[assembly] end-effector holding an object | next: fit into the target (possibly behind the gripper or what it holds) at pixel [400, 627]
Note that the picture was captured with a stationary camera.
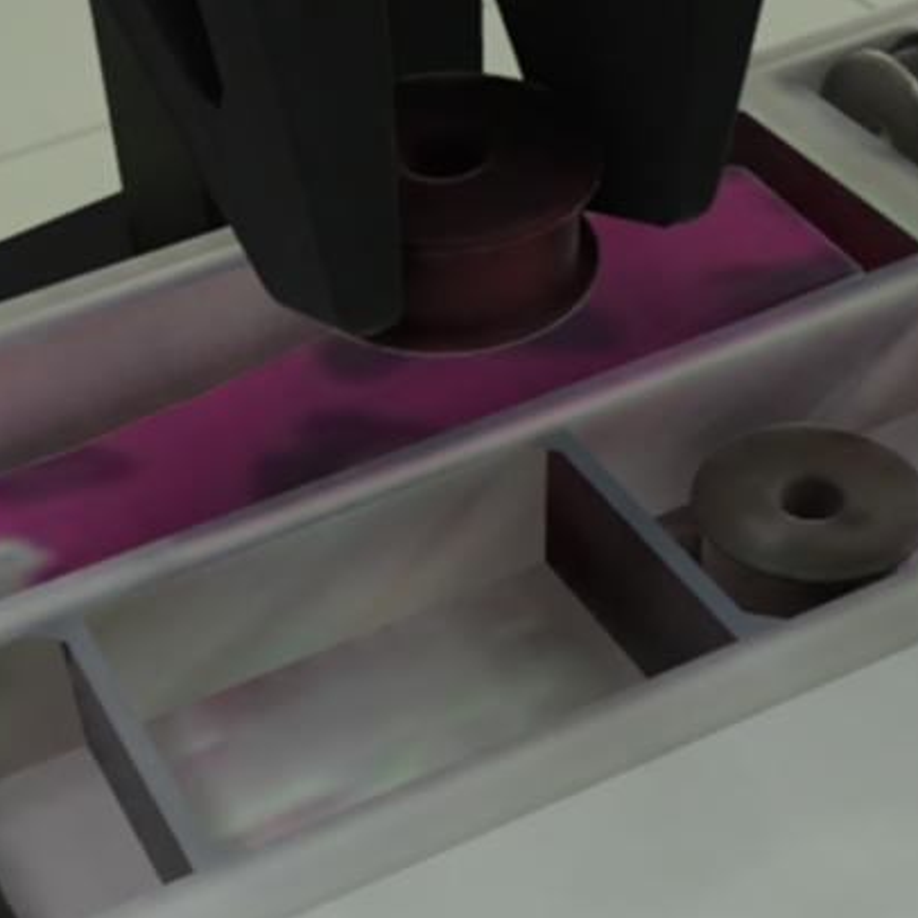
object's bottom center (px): [446, 263]
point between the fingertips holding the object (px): [492, 263]
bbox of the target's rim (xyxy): [77, 434, 741, 863]
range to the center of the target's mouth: 14.8 cm
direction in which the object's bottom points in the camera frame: [0.08, 0.68, 0.73]
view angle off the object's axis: 55°
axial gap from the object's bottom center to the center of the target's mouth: 31.8 mm
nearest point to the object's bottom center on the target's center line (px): [378, 294]
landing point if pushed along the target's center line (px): [457, 597]
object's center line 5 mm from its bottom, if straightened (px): [444, 199]
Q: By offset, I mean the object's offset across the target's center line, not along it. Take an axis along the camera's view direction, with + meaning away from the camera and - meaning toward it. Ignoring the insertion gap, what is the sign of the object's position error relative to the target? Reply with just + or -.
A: +
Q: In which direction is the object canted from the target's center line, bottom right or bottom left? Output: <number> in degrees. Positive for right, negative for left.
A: 0
